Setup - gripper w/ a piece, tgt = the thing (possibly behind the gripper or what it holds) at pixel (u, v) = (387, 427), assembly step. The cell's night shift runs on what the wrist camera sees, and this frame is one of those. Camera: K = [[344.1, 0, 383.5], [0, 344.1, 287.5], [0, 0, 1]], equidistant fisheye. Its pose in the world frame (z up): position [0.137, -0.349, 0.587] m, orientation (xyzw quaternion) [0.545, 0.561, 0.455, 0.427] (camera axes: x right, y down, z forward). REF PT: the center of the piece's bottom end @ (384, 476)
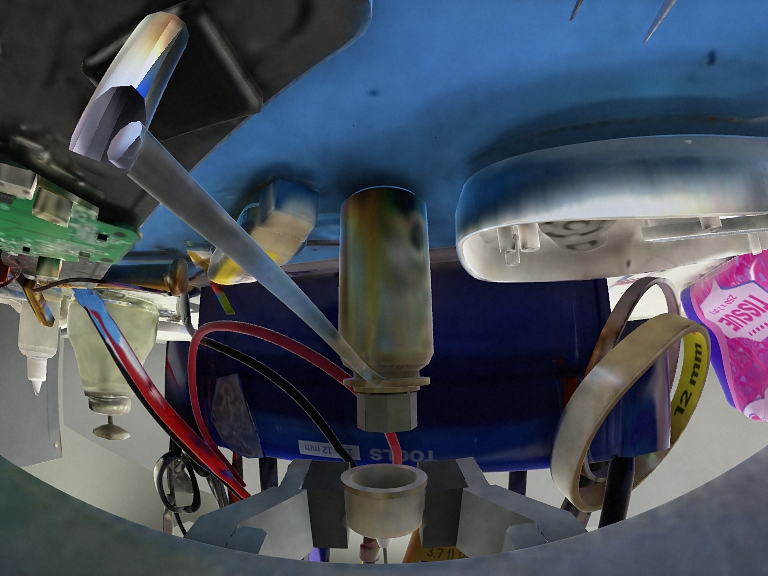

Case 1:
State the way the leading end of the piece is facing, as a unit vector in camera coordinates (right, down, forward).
[0.00, -0.98, 0.19]
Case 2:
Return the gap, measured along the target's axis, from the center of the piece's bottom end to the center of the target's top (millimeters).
11.3
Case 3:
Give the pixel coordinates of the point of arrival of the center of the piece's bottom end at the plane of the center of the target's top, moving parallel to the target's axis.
(383, 429)
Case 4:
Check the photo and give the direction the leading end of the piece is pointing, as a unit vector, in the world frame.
[-0.03, 0.01, -1.00]
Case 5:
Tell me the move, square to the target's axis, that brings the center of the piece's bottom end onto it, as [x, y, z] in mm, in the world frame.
[2.9, 1.1, 0.0]
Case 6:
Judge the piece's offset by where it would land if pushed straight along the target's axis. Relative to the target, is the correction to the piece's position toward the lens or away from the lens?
Away from the lens
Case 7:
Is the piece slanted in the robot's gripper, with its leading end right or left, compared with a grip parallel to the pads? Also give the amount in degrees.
0 degrees
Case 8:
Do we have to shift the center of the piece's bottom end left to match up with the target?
No
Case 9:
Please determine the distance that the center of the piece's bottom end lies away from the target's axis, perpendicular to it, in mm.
3.1
